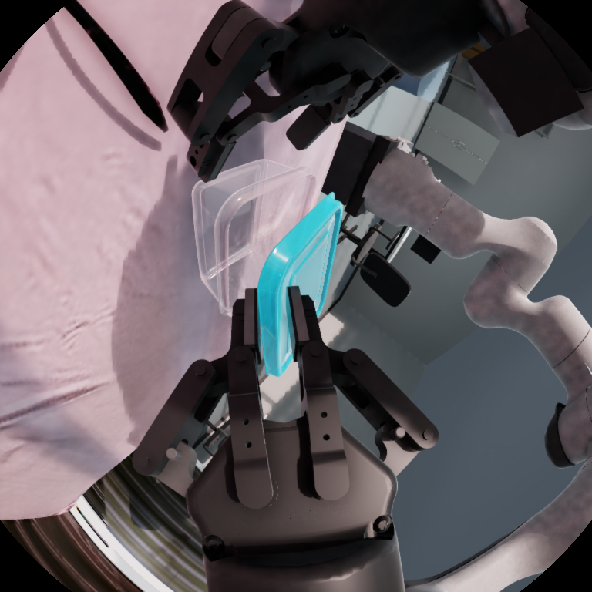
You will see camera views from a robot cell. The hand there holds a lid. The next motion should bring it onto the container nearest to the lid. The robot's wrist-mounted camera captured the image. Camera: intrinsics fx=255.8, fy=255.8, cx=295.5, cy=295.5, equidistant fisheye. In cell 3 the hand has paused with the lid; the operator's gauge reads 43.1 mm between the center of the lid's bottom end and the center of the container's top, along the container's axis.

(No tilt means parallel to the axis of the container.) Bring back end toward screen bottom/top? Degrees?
Toward screen bottom, 14°

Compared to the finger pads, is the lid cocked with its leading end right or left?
left

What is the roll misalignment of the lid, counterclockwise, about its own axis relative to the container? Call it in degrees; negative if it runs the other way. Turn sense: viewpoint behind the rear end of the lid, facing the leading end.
+1

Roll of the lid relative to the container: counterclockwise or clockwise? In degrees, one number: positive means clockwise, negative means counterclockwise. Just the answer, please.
-1

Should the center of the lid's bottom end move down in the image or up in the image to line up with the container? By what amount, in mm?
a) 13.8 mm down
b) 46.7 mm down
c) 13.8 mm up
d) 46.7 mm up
c

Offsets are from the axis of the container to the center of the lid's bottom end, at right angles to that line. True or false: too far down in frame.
True
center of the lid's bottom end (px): [298, 293]
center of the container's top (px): [270, 251]
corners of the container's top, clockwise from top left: [226, 208], [321, 168], [291, 272], [228, 324]
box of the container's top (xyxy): [226, 168, 321, 324]
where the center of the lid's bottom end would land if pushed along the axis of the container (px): [260, 263]
